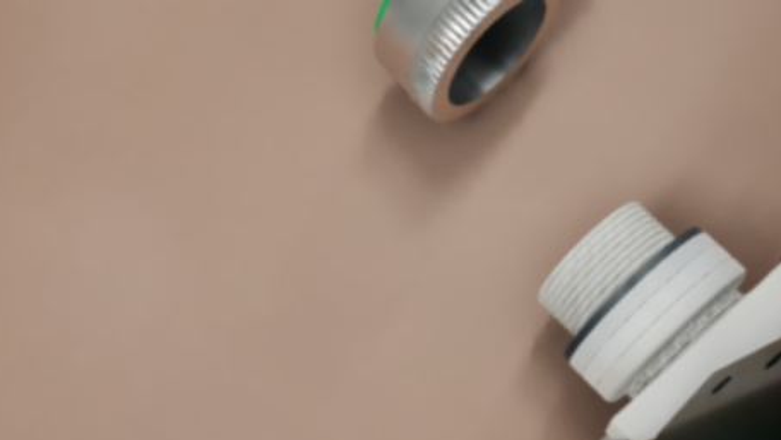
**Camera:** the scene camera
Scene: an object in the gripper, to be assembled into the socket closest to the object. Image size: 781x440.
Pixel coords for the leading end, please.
(586, 251)
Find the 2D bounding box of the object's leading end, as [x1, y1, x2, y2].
[536, 200, 637, 300]
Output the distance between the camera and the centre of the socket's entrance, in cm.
19.3 cm
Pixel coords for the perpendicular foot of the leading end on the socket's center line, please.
(649, 189)
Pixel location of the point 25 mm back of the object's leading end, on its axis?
(710, 370)
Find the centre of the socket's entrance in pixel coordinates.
(497, 52)
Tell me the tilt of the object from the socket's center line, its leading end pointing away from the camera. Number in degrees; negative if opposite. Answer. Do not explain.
0
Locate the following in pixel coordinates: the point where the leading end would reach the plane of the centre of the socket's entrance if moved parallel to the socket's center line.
(439, 113)
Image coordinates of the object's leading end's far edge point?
(596, 257)
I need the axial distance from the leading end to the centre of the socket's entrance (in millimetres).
32.4 mm
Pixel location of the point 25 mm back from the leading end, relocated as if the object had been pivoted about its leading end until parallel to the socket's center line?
(712, 368)
